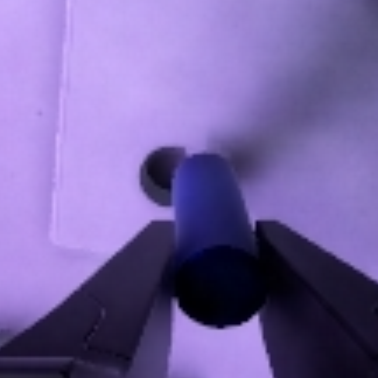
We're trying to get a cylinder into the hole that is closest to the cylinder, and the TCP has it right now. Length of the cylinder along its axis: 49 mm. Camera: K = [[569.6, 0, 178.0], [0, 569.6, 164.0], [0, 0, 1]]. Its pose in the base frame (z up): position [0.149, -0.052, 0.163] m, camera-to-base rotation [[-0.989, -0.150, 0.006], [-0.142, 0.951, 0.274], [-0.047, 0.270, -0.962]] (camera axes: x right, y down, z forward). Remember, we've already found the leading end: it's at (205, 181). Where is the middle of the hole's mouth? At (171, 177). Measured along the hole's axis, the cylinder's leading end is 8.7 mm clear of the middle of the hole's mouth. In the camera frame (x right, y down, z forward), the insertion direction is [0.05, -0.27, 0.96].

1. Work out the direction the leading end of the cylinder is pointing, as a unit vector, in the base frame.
[0.06, -0.05, -1.00]

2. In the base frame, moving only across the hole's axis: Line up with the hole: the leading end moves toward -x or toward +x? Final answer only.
+x

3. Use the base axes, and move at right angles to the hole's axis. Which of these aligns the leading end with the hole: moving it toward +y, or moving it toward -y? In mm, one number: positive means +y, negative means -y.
+2.9

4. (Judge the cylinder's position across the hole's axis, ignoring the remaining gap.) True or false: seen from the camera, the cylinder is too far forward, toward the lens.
True

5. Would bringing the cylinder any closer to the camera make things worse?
Yes

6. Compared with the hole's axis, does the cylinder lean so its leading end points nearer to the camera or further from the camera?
Nearer

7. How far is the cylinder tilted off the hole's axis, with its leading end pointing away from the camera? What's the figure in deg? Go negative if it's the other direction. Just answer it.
-3

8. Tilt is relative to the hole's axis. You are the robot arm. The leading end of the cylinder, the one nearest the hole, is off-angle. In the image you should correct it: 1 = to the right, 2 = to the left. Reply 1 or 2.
1
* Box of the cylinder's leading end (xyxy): [173, 151, 236, 211]
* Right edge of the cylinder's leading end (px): (236, 184)
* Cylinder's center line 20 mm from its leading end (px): (209, 215)
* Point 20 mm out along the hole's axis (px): (166, 202)
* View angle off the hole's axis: 17 deg
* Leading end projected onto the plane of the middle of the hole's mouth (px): (205, 171)
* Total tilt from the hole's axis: 5 deg
